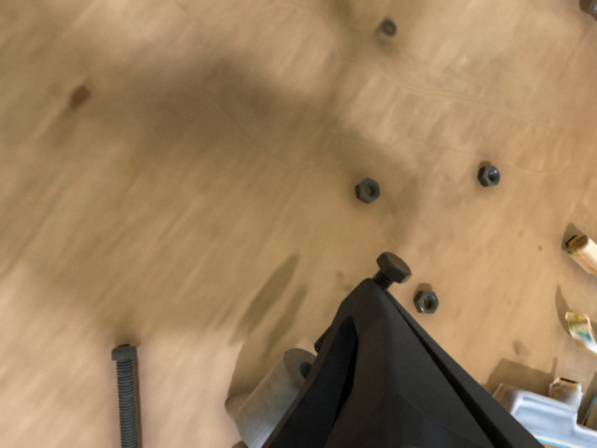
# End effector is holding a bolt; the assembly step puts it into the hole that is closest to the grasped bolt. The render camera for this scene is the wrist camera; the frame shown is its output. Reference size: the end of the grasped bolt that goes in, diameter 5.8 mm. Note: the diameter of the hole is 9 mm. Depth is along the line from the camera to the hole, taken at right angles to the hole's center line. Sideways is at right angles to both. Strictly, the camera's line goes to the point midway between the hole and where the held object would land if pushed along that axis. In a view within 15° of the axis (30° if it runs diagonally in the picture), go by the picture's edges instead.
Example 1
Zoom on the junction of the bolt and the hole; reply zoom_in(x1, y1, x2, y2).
zoom_in(240, 320, 340, 420)
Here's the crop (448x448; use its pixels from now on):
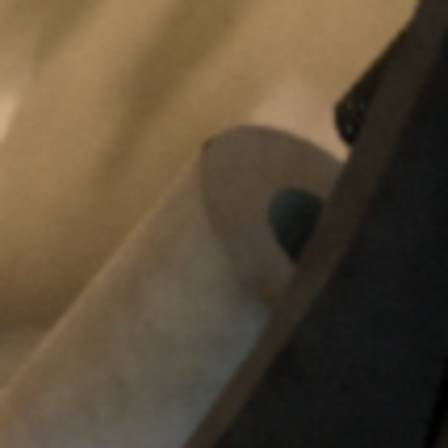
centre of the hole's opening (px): x=319, y=238
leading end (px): x=362, y=134
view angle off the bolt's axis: 57°
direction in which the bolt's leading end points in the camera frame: [-0.55, 0.75, 0.38]
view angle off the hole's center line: 58°
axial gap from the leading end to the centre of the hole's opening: 5 mm
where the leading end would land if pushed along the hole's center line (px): x=323, y=179
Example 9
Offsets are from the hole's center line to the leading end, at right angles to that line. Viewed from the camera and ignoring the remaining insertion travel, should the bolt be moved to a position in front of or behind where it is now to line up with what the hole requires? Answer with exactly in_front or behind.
in_front
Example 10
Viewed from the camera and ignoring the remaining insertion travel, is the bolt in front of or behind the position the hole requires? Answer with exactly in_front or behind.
behind
